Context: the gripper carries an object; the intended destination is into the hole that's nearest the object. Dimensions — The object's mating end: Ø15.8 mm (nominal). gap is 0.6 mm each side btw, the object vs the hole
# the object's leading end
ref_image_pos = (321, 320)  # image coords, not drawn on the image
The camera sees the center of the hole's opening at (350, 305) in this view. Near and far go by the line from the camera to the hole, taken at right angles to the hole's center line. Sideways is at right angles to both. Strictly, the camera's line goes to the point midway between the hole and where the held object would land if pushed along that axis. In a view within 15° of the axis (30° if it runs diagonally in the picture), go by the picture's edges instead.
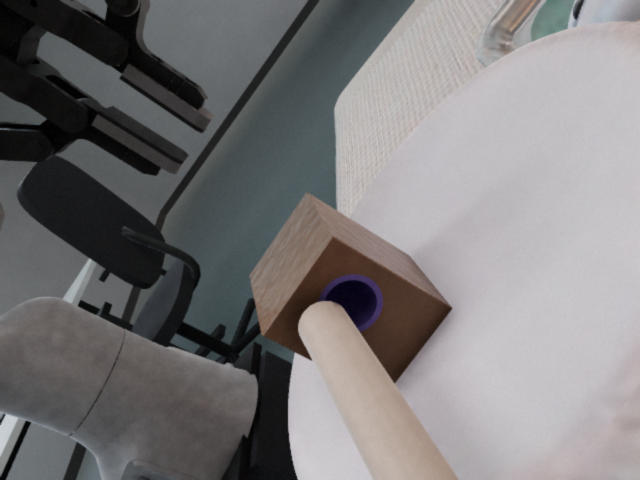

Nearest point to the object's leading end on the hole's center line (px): (352, 309)
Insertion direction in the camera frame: [-0.18, -0.36, 0.92]
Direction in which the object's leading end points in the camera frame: [-0.29, -0.38, 0.88]
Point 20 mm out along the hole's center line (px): (366, 336)

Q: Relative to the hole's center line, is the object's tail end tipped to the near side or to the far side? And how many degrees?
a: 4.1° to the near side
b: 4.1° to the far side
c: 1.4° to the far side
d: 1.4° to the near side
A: b

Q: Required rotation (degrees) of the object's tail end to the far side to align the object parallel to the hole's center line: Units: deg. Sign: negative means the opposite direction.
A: -4.1

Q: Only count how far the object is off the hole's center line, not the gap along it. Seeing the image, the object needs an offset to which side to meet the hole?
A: The right
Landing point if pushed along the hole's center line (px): (319, 316)
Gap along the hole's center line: 3.0 mm
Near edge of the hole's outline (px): (340, 282)
